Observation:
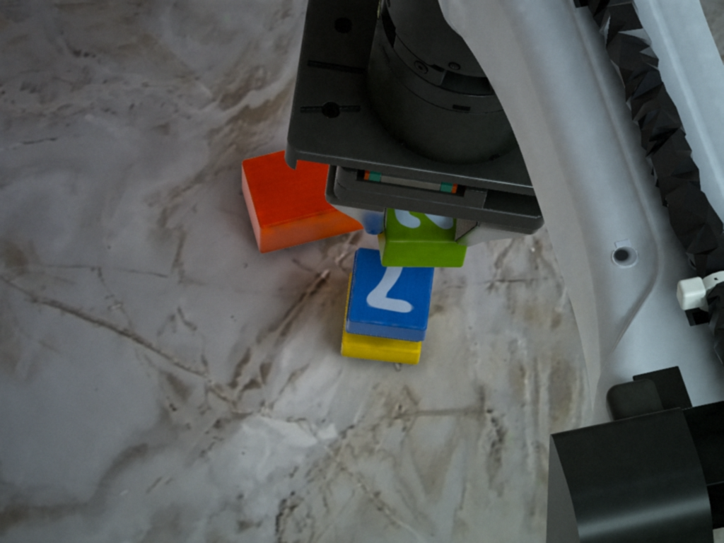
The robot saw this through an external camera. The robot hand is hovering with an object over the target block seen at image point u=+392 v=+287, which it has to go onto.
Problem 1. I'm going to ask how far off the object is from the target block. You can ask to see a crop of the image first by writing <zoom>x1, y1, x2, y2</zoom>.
<zoom>280, 170, 510, 400</zoom>
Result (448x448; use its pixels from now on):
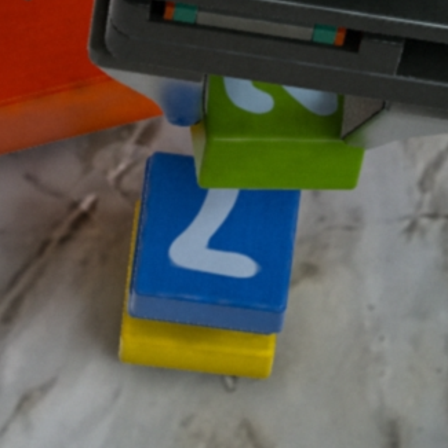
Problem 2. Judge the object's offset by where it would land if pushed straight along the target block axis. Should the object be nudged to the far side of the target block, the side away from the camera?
No
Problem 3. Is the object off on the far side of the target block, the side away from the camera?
Yes
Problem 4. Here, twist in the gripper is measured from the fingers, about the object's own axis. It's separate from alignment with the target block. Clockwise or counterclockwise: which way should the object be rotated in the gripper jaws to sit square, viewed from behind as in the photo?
Clockwise
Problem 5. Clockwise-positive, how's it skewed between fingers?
-11°
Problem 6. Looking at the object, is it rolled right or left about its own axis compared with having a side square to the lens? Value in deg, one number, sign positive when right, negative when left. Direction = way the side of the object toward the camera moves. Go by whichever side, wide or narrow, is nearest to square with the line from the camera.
15
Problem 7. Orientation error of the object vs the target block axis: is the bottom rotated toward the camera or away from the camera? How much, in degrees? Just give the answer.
23° toward
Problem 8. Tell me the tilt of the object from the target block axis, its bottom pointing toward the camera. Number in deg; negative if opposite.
23
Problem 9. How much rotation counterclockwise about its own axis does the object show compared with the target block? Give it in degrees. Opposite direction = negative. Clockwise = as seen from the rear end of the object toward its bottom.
10
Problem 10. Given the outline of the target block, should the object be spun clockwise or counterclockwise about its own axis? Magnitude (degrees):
10° clockwise
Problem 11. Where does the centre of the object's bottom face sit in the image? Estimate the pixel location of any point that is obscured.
(268, 132)
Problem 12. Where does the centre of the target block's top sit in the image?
(219, 229)
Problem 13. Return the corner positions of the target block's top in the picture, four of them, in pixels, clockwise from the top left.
(150, 149), (303, 166), (288, 311), (133, 293)
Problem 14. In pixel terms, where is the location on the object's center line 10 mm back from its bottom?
(276, 94)
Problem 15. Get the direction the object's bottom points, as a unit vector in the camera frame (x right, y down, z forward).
[-0.12, 0.66, 0.74]
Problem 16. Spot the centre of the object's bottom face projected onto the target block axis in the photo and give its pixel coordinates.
(225, 185)
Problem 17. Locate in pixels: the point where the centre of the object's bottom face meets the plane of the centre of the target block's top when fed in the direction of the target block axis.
(261, 178)
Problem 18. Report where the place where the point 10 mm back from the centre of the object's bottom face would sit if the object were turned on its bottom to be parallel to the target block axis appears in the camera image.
(271, 113)
